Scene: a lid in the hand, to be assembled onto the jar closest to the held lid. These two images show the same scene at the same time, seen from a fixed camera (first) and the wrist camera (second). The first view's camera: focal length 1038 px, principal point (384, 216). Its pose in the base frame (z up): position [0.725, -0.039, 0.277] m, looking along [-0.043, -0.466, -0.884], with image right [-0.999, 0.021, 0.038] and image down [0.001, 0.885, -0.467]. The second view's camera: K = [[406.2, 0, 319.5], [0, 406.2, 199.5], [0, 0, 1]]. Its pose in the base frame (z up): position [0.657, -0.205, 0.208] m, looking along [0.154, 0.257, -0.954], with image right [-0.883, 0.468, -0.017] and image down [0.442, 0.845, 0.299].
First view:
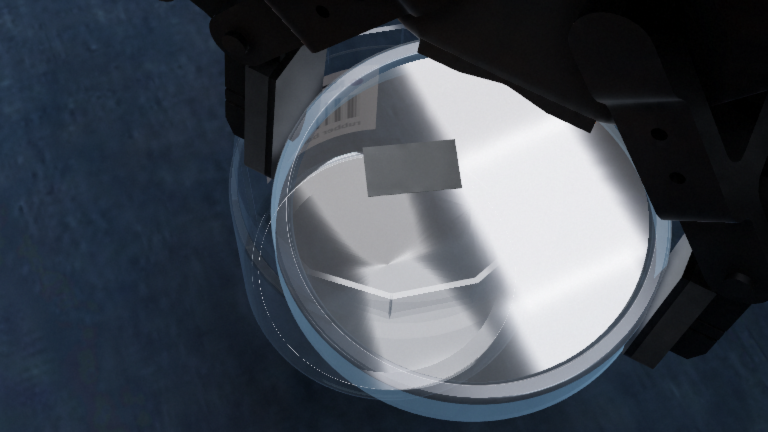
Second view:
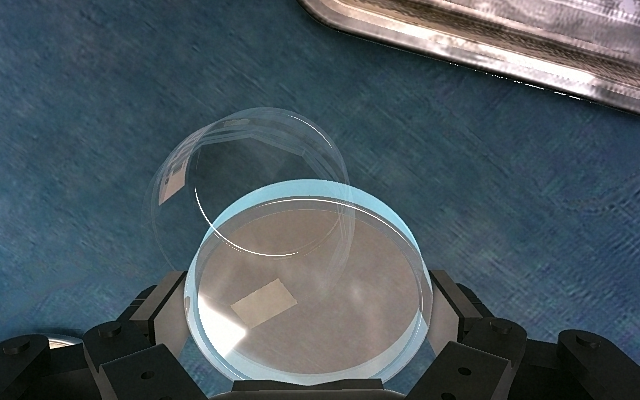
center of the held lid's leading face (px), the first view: (465, 231)
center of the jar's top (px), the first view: (397, 151)
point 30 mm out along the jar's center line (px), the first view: (404, 77)
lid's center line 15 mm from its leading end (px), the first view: (471, 203)
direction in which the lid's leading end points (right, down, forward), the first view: [-0.01, 0.39, 0.92]
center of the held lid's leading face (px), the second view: (309, 287)
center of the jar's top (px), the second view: (245, 235)
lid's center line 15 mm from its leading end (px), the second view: (308, 313)
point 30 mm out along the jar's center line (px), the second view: (226, 272)
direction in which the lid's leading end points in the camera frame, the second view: [0.00, -0.38, 0.93]
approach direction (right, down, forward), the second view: [0.02, -0.30, 0.95]
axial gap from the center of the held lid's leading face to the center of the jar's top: 9.0 mm
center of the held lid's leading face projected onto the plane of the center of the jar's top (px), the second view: (310, 275)
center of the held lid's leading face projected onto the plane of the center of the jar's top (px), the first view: (461, 249)

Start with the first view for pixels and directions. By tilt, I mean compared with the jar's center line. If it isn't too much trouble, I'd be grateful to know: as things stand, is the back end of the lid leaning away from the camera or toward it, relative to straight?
Toward

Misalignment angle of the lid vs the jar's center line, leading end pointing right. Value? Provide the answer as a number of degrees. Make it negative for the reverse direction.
1

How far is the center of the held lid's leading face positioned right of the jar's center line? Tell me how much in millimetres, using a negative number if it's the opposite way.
18.1

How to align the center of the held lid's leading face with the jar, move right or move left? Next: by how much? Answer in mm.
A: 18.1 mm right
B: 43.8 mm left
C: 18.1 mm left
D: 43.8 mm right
C

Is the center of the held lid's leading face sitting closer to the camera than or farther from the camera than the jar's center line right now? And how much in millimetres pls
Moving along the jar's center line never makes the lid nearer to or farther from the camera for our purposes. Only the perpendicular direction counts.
closer, 23.2 mm

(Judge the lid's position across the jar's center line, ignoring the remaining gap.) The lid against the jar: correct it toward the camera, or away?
away

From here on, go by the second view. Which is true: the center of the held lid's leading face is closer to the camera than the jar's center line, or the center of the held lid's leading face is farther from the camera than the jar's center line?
farther

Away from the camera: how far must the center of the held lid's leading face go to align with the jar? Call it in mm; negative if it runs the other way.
-9.6
